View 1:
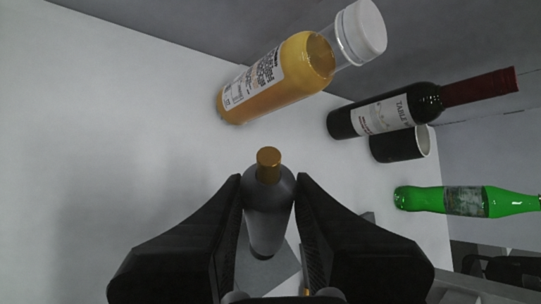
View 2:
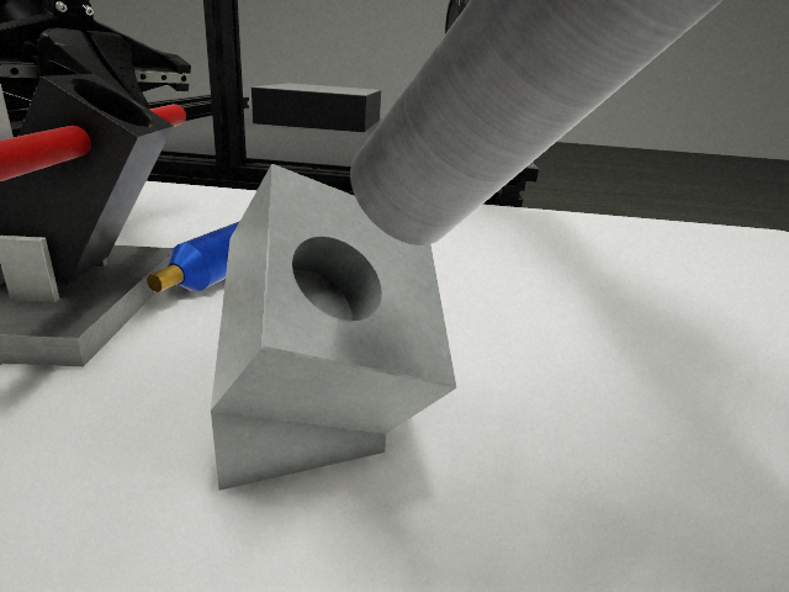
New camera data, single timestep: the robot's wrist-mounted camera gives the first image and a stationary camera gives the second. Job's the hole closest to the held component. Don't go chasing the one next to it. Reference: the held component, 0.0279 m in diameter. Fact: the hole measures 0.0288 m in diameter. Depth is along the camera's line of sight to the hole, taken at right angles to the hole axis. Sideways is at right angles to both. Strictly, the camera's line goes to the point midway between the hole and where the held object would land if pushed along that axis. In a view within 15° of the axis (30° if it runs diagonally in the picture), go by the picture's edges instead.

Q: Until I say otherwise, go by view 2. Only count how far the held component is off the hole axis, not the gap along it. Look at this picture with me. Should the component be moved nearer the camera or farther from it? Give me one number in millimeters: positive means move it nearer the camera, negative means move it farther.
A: -2.1 mm

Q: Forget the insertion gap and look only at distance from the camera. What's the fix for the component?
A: Move it away from the camera.

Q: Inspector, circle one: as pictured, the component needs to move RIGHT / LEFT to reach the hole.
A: Right

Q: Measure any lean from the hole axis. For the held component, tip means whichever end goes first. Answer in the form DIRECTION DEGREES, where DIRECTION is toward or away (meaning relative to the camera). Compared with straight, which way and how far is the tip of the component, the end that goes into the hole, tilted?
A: away 9
